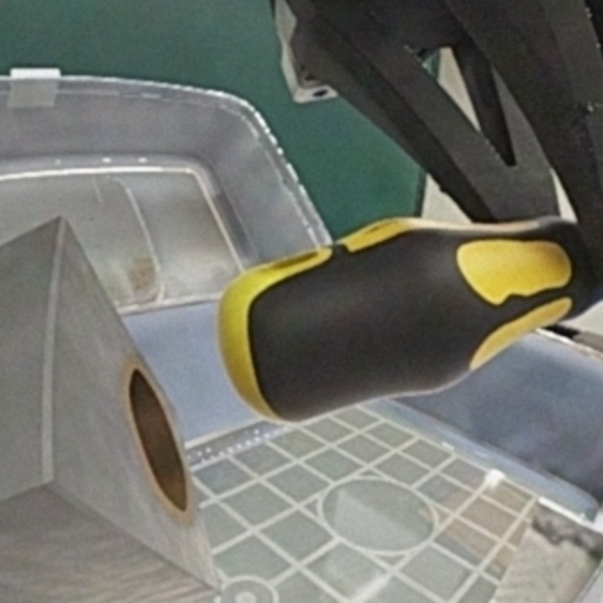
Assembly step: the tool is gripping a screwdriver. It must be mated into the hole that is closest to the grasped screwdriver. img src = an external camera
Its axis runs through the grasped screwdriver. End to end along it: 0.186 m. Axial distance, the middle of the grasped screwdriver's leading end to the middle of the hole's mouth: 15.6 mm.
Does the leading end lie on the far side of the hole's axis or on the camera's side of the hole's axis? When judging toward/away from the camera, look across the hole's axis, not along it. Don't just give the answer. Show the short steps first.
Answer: Leading end at [222, 362], hole at [160, 439]
Gap along the axis ≈ 15.6 mm
Pushed straight in, it lands at [127, 397]
Its miss has a component of 16.5 px towards the camera
Scale that way ≈ 1.46 px/mm
Offset = 16.5 / 1.46 = 11.3 mm
Answer: camera's side

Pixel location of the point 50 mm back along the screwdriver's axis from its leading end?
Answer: [505, 280]

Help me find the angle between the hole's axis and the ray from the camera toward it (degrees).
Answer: 77°

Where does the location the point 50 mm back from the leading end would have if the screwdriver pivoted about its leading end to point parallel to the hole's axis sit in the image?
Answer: [504, 278]

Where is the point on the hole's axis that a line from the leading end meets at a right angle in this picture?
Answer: [242, 410]

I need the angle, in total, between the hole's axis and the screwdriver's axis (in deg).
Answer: 1°
